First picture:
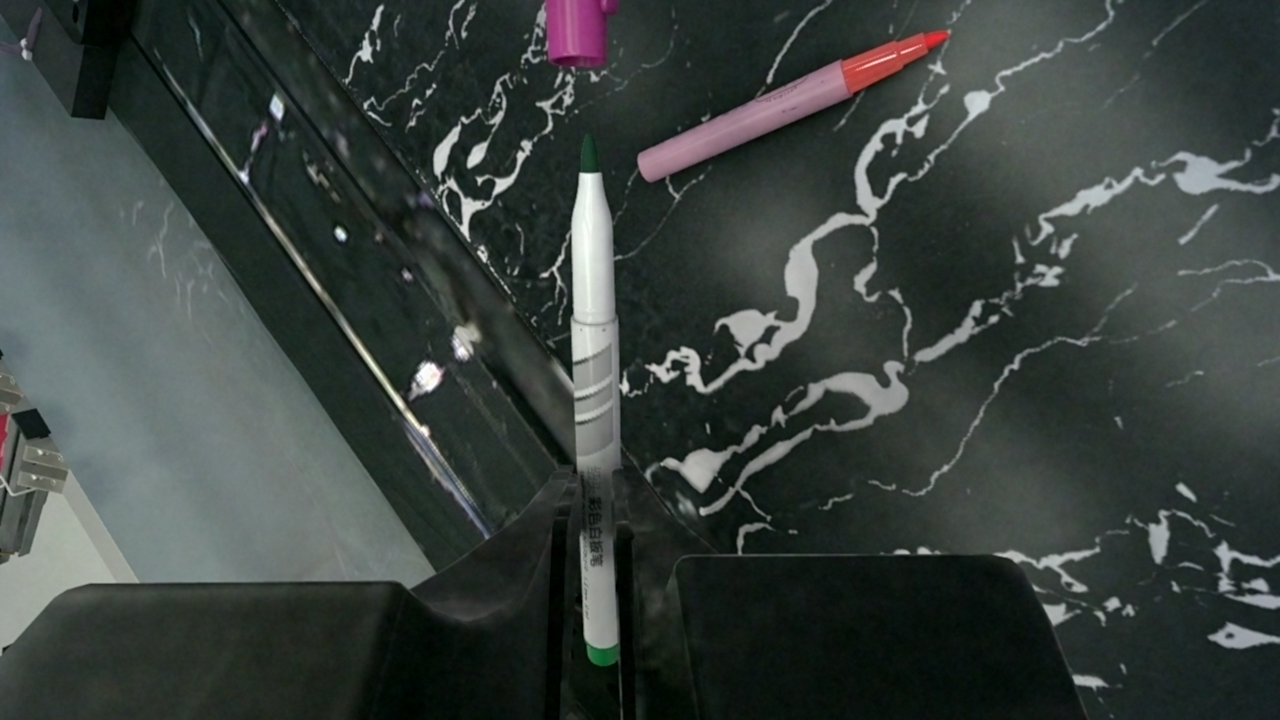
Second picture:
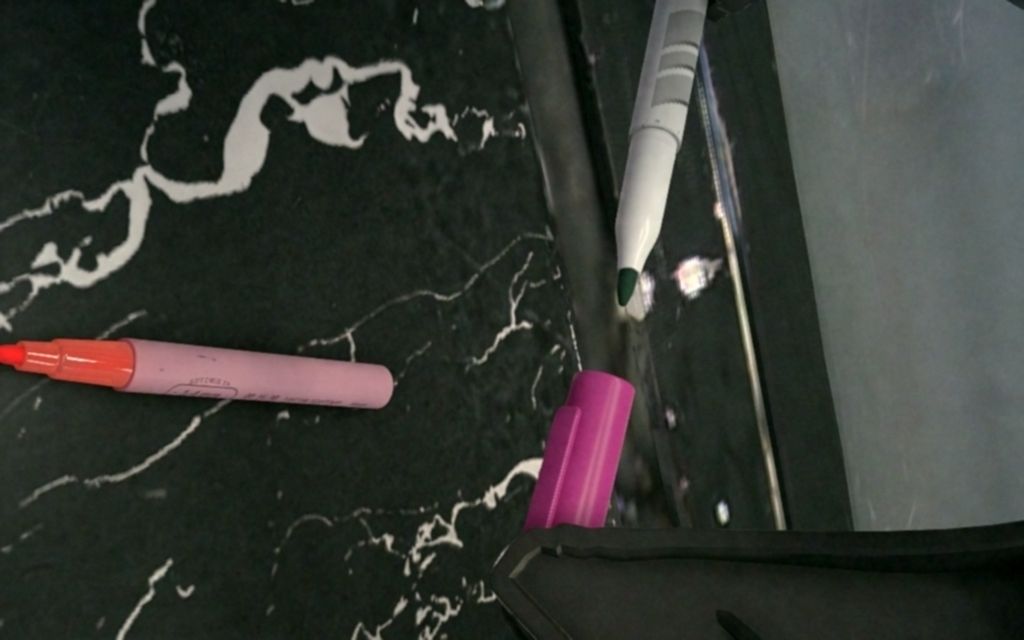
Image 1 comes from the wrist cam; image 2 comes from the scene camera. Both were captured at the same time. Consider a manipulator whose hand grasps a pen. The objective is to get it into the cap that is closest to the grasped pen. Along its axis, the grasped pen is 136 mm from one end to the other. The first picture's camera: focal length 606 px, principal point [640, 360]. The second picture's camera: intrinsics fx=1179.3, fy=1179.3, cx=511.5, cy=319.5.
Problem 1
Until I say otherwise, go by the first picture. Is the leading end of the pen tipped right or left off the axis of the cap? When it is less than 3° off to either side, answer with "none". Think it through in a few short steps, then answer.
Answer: Leading end at [589, 133]
50 mm back along its center line: [596, 376]
If it were straight, that would be at [597, 389]
The difference has a component of 0.1 px left
At about 4.69 px/mm, that's 0.1 / 4.69 = 0.0 mm
Its tail end leans asin(0.0 / 50) = 0° that way
Answer: none

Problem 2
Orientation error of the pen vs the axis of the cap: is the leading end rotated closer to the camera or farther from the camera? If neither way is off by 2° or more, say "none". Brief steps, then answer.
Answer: Leading end at [589, 133]
50 mm back along its center line: [596, 376]
If it were straight, that would be at [597, 389]
The difference has a component of 11.1 px farther from the camera
At about 1.44 px/mm, that's 11.1 / 1.44 = 7.7 mm
Its tail end leans asin(7.7 / 50) = 9° that way, so its leading end points closer to the camera
Answer: closer

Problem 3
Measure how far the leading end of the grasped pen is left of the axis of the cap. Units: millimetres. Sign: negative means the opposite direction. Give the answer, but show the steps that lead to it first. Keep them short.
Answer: Leading end at [589, 133], cap at [578, 61]
Gap along the axis ≈ 12.9 mm
Pushed straight in, it lands at [587, 57]
Its miss has a component of 9.2 px right
Scale that way ≈ 5.5 px/mm
Offset = 9.2 / 5.5 = 1.7 mm
Answer: -1.7

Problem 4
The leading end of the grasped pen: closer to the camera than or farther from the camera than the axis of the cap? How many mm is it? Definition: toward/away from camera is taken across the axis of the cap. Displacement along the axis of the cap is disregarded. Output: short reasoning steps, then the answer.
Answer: The first picture: leading end at [589, 133], cap at [578, 61]
The second picture: leading end at [622, 305], cap at [604, 383]
Let g be the gap along the axis, d the offset away from the first picture's camera, and s the offset to the right in the first picture
s ≈ 1.7 mm
In the first picture it looks 12.0 mm out along the axis: 0.98 g + 0.18 d = 12.0
In the second picture it looks 13.6 mm out along the axis: 0.95 g - 0.3 d + 0.1 s = 13.6
Solving: g = 12.9 mm, d = -3.8 mm
Answer: closer, 3.8 mm
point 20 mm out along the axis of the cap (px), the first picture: [581, 174]
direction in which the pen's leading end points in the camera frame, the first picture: [0.00, -0.91, -0.42]
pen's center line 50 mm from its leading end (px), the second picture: [665, 87]
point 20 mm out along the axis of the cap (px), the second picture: [630, 279]
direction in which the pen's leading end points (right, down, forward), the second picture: [-0.21, 0.85, -0.48]
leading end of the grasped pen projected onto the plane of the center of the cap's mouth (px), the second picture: [604, 374]

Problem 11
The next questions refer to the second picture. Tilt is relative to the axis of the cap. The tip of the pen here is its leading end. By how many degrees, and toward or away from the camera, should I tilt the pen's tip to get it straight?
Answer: 8 degrees, away from the camera.

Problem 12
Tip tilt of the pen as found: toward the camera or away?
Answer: As found, the tip is tilted 8° toward the camera.

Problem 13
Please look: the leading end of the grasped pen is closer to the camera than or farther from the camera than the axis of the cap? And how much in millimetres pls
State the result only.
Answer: closer, 4.4 mm
